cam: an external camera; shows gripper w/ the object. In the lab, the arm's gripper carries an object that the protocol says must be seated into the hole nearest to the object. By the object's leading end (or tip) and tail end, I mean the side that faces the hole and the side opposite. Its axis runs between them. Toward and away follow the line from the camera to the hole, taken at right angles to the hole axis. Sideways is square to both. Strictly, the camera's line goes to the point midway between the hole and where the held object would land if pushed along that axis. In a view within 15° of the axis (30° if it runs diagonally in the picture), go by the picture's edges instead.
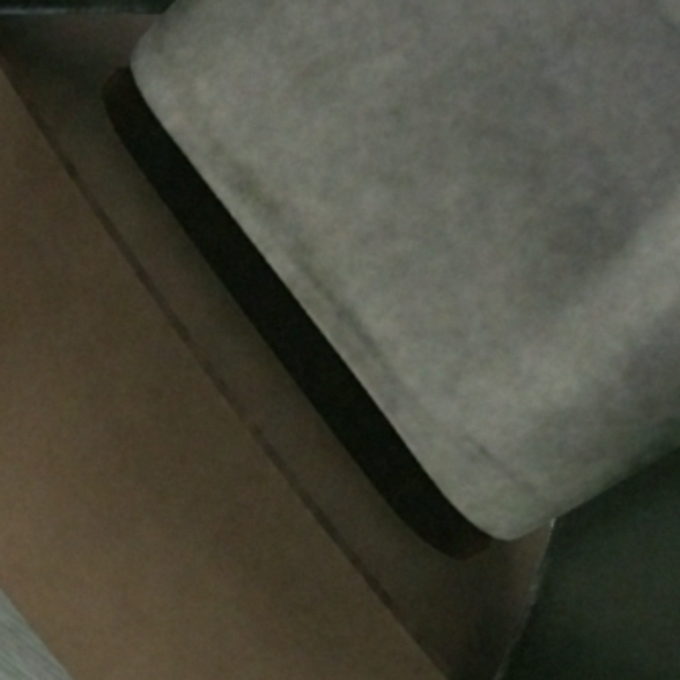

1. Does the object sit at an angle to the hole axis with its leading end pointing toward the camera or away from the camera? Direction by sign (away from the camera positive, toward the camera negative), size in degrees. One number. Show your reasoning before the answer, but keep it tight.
Leading end at x=340, y=271
30 mm back along its center line: x=557, y=101
If it were straight, that would be at x=557, y=102
The difference has a component of 0.2 px toward the camera
At about 1.03 px/mm, that's 0.2 / 1.03 = 0.2 mm
Its tail end leans asin(0.2 / 30) = 0° that way
So: 0

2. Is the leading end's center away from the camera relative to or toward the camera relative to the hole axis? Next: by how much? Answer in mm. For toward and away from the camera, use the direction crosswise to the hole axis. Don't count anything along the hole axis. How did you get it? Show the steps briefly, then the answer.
Leading end at x=340, y=271, hole at x=313, y=291
Gap along the axis ≈ 5.2 mm
Pushed straight in, it lands at x=307, y=298
Its miss has a component of 9.6 px toward the camera
Scale that way ≈ 3.21 px/mm
Offset = 9.6 / 3.21 = 3.0 mm
So: 3.0 mm toward
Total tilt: 0°
